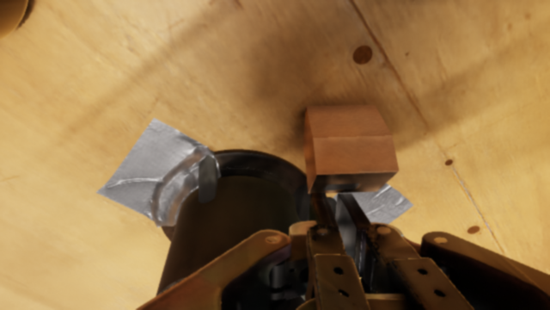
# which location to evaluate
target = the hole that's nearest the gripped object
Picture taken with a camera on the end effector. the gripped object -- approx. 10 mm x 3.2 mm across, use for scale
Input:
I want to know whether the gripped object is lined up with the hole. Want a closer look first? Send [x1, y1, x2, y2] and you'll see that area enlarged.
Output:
[270, 130, 390, 250]
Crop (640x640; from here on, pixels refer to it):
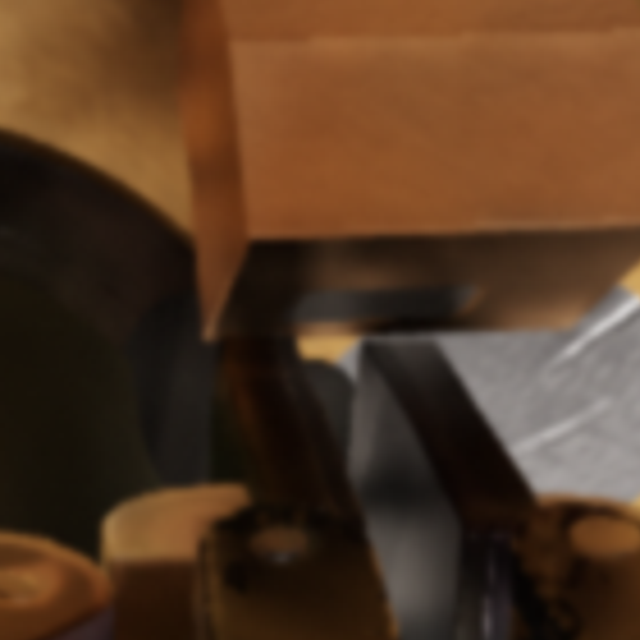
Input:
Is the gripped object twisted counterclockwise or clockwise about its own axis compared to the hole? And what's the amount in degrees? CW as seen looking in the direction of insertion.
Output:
Clockwise, 12.5°
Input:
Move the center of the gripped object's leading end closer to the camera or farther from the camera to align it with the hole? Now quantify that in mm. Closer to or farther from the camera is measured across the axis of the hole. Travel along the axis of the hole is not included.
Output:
Closer, 10 mm
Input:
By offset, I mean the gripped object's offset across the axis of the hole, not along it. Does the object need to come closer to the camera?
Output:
Yes.
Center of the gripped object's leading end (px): (305, 360)
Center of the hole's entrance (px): (382, 304)
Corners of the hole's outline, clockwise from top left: (304, 292), (481, 286), (456, 316), (288, 322)
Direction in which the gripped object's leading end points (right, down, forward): [0.01, -0.93, 0.37]
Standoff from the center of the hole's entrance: 2 mm
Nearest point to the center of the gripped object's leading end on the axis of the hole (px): (385, 324)
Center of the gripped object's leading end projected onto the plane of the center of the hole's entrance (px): (303, 341)
